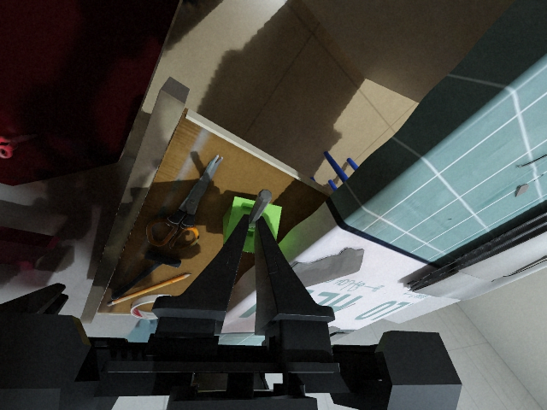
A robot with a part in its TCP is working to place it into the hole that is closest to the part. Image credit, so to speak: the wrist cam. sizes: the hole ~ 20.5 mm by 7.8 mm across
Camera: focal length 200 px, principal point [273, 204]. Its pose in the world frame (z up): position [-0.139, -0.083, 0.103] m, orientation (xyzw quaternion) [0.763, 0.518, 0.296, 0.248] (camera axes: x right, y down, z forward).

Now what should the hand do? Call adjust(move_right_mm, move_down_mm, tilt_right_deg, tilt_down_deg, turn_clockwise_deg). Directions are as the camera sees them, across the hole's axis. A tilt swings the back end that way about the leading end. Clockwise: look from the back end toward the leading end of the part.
adjust(-0.1, 0.5, -1, 4, 10)
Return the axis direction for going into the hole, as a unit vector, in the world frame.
[0.76, -0.34, -0.56]
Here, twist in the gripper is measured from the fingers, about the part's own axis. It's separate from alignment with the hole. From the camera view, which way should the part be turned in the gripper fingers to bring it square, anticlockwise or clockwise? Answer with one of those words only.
clockwise
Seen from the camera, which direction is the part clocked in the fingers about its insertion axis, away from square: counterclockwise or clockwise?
counterclockwise
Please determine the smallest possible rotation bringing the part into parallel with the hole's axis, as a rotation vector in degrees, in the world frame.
[2, 4, 1]
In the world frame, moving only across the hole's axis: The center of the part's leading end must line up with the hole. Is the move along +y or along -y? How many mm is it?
-y, 0.3 mm
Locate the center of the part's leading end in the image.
[248, 227]
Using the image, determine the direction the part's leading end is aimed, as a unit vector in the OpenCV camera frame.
[-0.22, 0.29, 0.93]
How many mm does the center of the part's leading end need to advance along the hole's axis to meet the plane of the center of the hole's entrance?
Can't tell exactly when looking along the axis: roughly 27 to 50 mm. A look from the side would settle it.
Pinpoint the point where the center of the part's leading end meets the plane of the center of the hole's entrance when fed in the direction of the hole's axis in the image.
[245, 231]
